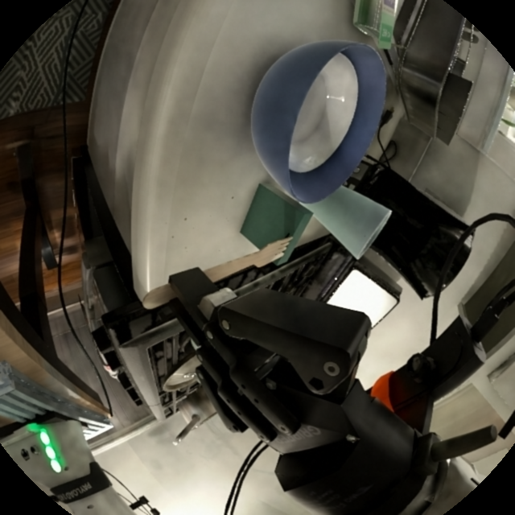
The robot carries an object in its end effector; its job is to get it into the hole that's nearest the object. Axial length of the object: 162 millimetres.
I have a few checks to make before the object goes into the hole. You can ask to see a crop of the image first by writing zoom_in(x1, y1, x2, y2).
zoom_in(190, 180, 320, 310)
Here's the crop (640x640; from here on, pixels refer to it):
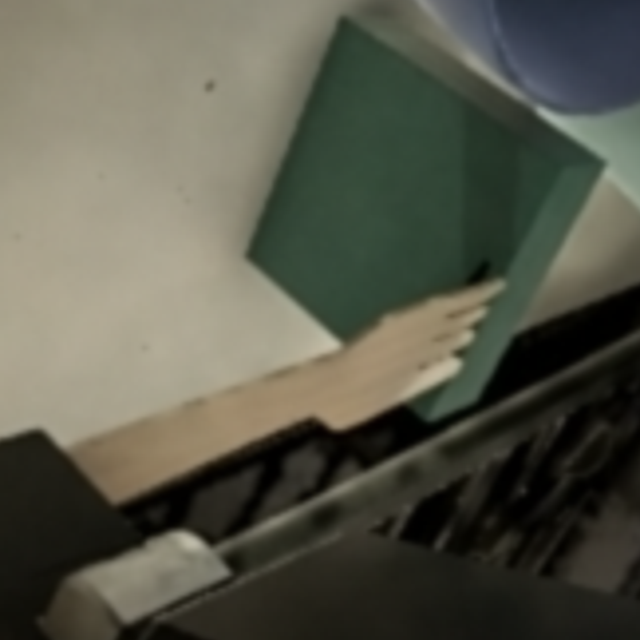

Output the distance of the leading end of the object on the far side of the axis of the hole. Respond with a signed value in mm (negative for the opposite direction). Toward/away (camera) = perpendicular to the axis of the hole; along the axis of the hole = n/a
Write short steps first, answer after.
Leading end at (478, 324), hole at (458, 310)
Gap along the axis ≈ 1.8 mm
Pushed straight in, it lands at (482, 322)
Its miss has a component of 19.1 px towards the camera
Scale that way ≈ 3.65 px/mm
Offset = 19.1 / 3.65 = 5.2 mm
Answer: -5.2

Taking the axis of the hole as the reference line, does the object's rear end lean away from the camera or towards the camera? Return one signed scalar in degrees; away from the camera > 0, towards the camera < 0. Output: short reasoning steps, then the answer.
Leading end at (478, 324)
50 mm back along its center line: (340, 378)
If it were straight, that would be at (330, 372)
The difference has a component of 7.1 px towards the camera
At about 3.96 px/mm, that's 7.1 / 3.96 = 1.8 mm
Its rear end leans asin(1.8 / 50) = 2° that way, so its leading end points away from the camera
Answer: -2

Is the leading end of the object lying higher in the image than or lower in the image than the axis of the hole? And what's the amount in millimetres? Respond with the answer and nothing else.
lower, 4.2 mm
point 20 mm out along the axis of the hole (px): (405, 326)
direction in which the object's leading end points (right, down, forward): [0.61, -0.24, 0.75]
